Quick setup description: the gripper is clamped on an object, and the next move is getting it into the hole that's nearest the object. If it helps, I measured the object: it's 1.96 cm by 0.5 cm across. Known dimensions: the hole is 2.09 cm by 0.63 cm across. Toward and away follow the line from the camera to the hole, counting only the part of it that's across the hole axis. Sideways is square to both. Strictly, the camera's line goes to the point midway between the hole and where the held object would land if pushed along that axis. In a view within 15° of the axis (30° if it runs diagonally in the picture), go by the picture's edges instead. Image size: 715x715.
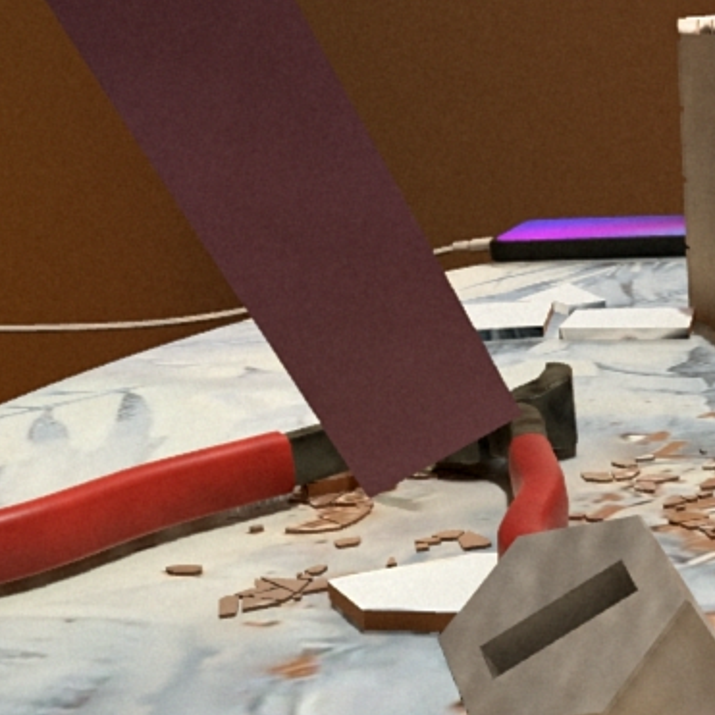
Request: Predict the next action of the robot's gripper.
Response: Swing the object's tail end 5° left and 2° closer to the camera, pivoting on its leading end. Move the object 1 mm left and 2 mm closer to the camera. Then push it straight in.

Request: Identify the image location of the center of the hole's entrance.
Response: [557, 618]

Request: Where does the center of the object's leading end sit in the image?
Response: [440, 445]

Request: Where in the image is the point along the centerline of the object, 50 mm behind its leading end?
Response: [217, 72]

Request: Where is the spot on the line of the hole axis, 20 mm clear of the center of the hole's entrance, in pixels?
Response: [482, 518]

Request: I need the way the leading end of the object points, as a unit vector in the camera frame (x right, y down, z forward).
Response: [0.38, 0.68, 0.62]

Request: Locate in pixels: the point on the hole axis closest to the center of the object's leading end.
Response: [437, 459]

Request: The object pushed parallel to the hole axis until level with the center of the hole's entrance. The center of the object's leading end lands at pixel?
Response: [559, 605]

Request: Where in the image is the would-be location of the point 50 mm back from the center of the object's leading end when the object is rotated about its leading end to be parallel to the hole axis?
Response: [186, 104]
